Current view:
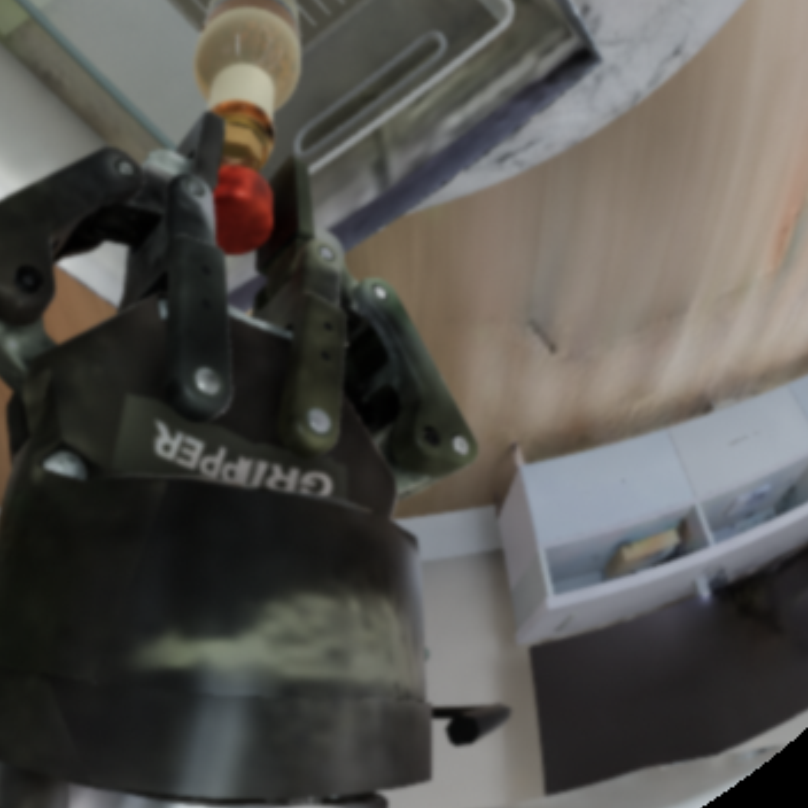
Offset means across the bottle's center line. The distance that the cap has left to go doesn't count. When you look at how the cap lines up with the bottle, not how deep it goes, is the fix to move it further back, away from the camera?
No

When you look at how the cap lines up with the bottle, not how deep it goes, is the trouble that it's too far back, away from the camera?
Yes

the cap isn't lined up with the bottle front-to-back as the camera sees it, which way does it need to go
forward, toward the camera

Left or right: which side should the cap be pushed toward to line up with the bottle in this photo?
left
